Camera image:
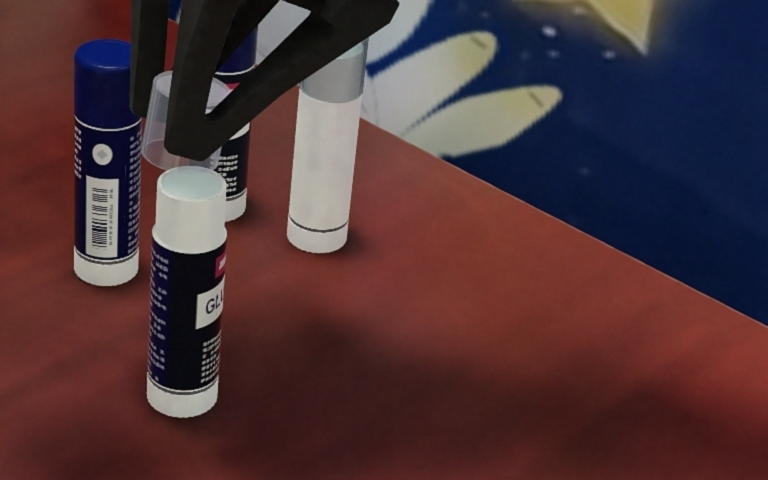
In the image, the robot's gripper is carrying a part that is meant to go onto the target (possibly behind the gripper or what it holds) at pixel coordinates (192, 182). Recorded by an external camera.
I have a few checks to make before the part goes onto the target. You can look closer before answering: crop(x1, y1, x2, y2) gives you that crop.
crop(80, 80, 270, 270)
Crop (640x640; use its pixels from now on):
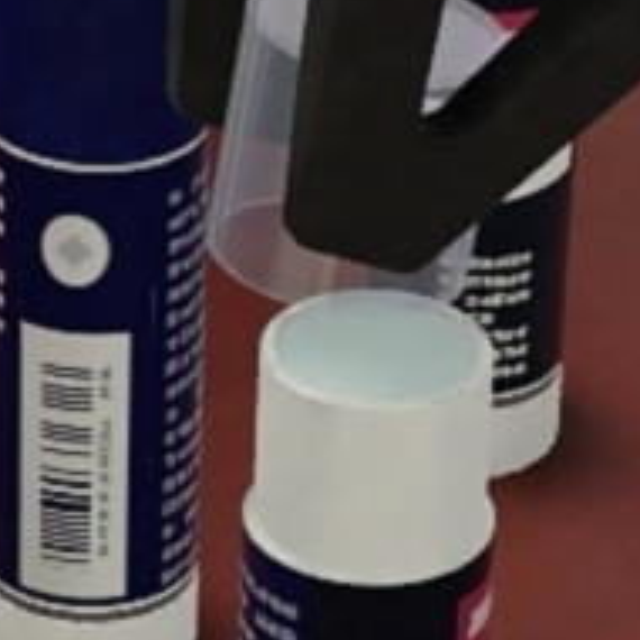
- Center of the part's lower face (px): (335, 257)
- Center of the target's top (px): (377, 346)
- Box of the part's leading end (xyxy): [204, 197, 465, 320]
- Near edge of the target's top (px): (375, 407)
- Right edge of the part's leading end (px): (466, 279)
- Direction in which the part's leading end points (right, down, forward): [-0.23, 0.86, 0.45]
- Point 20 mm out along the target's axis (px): (385, 164)
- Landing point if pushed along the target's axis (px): (331, 352)

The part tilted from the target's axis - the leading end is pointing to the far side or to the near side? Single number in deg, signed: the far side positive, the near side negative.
-4

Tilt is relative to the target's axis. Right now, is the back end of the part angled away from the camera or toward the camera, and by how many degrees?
Away from the camera, 4 degrees

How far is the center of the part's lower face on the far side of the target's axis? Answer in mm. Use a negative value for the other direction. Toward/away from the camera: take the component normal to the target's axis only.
-2

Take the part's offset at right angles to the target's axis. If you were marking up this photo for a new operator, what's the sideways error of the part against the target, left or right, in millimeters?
Left, 4 mm

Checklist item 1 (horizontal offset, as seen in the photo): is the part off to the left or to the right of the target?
Left

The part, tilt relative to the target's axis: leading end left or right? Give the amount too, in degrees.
8 degrees left

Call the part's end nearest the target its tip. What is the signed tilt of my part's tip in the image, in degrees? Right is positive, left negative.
-8°
